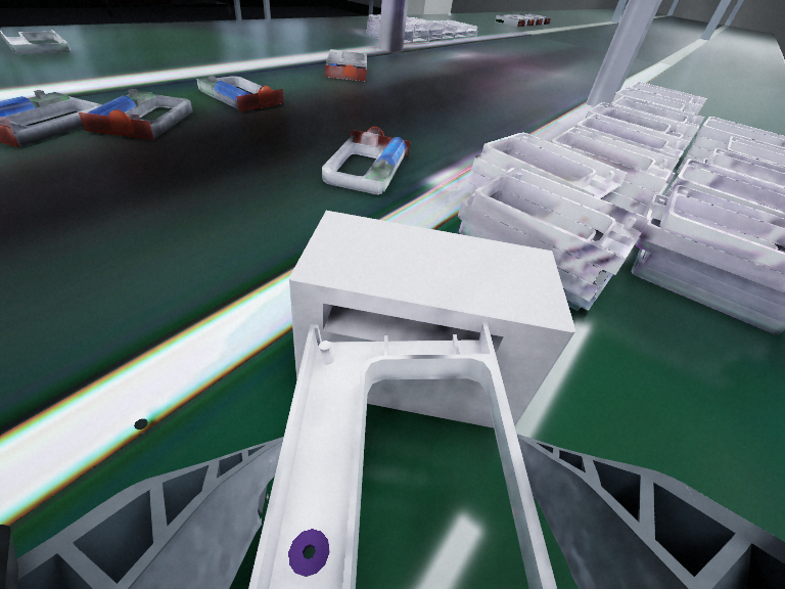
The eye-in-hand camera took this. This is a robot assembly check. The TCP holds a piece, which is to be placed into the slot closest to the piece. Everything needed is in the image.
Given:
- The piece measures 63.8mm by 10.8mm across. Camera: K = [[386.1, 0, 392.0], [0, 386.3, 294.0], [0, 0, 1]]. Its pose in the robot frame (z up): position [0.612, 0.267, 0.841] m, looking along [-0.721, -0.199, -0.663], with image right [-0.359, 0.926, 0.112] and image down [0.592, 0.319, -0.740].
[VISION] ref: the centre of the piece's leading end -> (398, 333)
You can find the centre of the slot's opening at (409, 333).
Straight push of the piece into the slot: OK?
Not yet. Swing the piece's tail end 8 degrees to the left, pivoting on its leading end. Roll it 8 degrees clockwise, as seen from its tail end. Shift the piece 0.0042 m to the right and 0.0044 m away from the viewer. Then slide it straight in.
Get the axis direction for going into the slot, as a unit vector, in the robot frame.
[-0.97, -0.23, 0.00]
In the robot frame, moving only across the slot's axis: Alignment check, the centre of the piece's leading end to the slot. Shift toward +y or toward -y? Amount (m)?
0.0041 m +y
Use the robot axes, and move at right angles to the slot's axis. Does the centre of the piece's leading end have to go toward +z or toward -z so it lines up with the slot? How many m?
0.0043 m -z
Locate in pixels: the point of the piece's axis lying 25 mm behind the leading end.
(399, 390)
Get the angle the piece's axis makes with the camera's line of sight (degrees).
46
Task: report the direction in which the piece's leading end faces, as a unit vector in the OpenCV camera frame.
[0.00, -0.65, 0.76]
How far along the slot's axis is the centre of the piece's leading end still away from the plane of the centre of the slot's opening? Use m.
0.0050 m
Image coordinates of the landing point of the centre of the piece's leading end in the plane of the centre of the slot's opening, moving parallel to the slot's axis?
(400, 324)
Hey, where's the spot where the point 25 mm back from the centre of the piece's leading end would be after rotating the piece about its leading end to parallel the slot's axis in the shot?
(388, 390)
